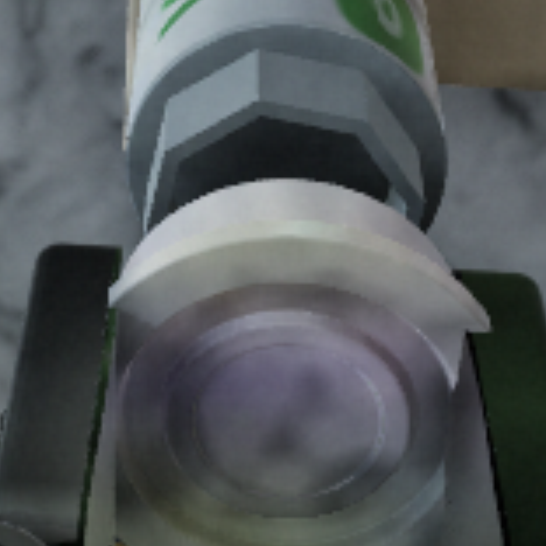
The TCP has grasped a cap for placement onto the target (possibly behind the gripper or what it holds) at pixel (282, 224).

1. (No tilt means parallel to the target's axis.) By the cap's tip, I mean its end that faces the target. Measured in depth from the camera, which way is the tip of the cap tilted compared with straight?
Toward the camera
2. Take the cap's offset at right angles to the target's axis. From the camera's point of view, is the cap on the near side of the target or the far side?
The far side.
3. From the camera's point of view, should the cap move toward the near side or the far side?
Toward the near side.
